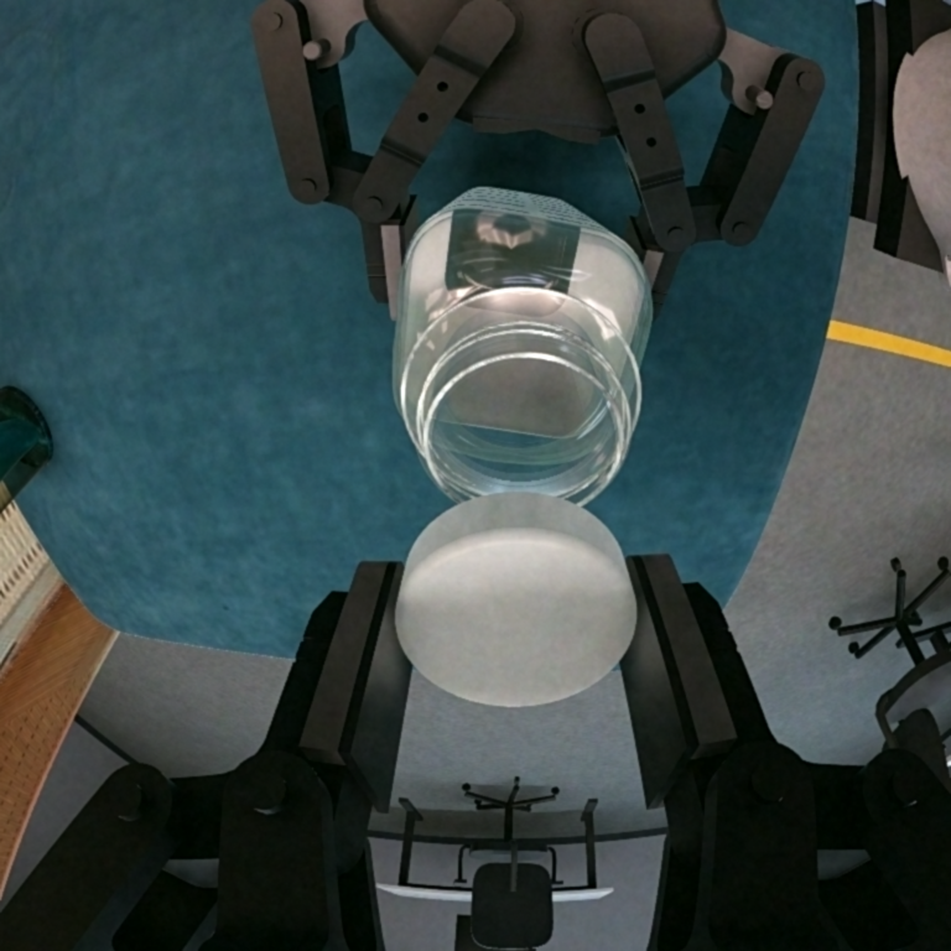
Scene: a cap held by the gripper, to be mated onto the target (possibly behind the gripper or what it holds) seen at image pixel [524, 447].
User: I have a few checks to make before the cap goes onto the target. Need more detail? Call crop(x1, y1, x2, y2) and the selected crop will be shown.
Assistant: crop(240, 150, 790, 700)
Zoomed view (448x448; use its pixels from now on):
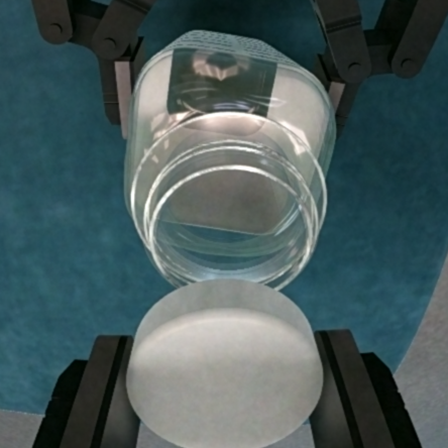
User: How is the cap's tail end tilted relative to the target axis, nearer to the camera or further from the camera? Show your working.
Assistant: If it were straight, the cap would be seen about 50° from end-on
It's seen about 39° from end-on
Its tail end leans 50 - 39 = 11° nearer to the camera, so its leading end points further from the camera
So: Nearer
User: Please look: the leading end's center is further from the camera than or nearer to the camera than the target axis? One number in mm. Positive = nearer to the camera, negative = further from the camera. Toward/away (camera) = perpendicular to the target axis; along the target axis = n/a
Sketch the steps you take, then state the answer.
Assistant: Leading end at (224, 358), target at (231, 242)
Gap along the axis ≈ 8.7 mm
Pushed straight on, it lands at (223, 329)
Its miss has a component of 86.0 px further from the camera
Scale that way ≈ 3.64 px/mm
Offset = 86.0 / 3.64 = 23.6 mm
So: -23.6
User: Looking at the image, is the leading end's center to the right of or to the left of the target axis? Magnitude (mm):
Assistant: Left, 2.1 mm
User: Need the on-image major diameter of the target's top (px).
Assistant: 166 px
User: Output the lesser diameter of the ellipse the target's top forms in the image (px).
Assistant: 139 px
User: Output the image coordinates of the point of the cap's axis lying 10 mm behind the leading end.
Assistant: (225, 390)
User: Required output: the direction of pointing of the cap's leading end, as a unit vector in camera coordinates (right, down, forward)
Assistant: [0.05, -0.43, 0.90]
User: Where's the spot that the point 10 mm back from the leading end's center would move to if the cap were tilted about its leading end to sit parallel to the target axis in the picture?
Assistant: (224, 396)
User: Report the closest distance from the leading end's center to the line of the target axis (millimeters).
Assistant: 23.7 mm
